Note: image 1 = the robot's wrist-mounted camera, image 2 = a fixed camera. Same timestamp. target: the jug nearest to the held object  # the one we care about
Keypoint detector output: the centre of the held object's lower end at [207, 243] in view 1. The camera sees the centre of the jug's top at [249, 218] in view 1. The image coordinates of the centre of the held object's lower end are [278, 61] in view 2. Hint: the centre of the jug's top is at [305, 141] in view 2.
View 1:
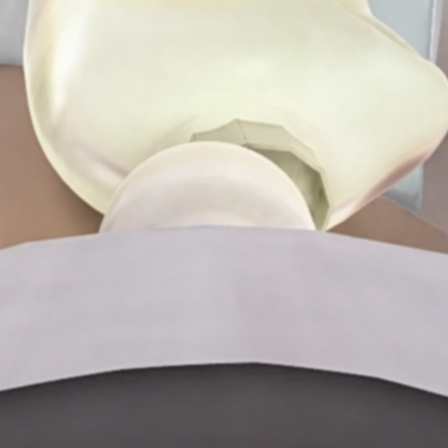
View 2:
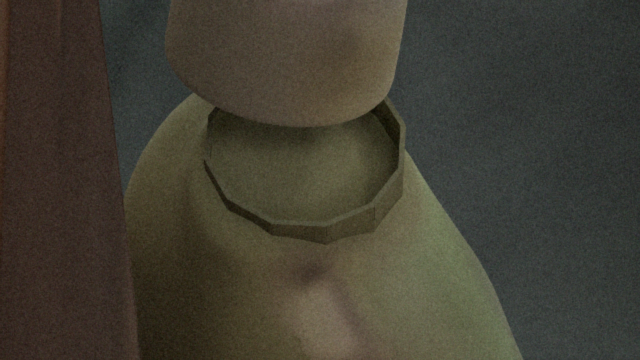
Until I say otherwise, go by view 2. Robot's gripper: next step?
Tilt the held object's rear end 10 deg left and 20 deg to the near side, pivoting on its leading end. Shift the held object 6.4 mm right and 14.3 mm to the near side. Then guide it straight on.
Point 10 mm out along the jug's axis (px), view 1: [257, 238]
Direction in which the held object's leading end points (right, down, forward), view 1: [0.01, -0.27, 0.96]
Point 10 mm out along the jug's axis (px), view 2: [305, 118]
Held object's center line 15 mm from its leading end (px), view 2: [288, 10]
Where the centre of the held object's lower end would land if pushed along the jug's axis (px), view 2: [279, 95]
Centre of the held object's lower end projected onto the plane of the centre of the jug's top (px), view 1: [198, 213]
